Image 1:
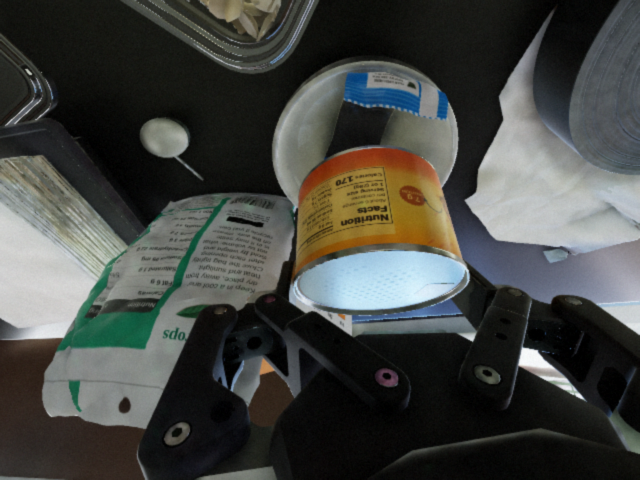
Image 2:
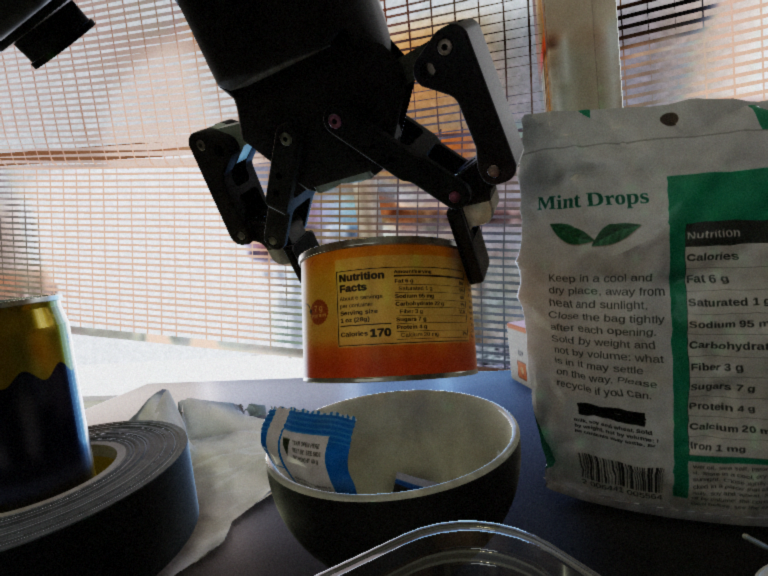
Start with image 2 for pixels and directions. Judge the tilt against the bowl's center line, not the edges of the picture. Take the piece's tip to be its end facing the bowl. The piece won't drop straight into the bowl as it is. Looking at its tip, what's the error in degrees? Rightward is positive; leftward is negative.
-4°
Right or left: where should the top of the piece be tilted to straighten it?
left
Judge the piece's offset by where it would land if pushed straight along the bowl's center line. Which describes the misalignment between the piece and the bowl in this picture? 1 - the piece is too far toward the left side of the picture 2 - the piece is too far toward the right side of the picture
2
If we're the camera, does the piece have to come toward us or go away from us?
toward us
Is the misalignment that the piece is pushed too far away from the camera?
Yes
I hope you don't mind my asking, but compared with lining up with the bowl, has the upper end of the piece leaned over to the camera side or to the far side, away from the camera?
Far side
